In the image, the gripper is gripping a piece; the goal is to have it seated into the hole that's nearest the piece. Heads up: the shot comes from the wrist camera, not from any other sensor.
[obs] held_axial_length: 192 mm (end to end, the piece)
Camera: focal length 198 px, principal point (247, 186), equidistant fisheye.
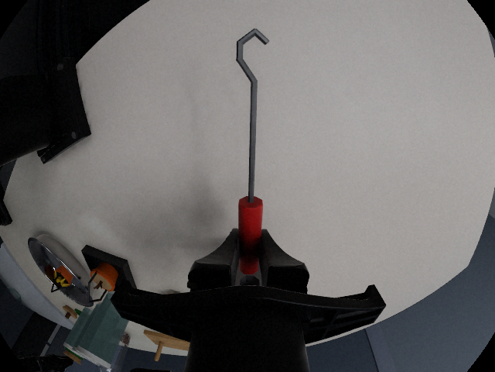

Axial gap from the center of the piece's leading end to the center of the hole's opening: 20.4 mm
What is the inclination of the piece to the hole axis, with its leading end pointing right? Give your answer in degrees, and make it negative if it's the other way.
1
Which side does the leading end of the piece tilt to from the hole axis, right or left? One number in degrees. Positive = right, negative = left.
1
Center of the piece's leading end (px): (248, 267)
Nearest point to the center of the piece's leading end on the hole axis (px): (250, 270)
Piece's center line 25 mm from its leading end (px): (249, 249)
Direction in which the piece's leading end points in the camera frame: [-0.02, 0.90, 0.44]
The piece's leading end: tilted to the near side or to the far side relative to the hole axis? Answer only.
Far side
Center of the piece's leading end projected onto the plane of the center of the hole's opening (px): (247, 280)
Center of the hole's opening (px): (249, 282)
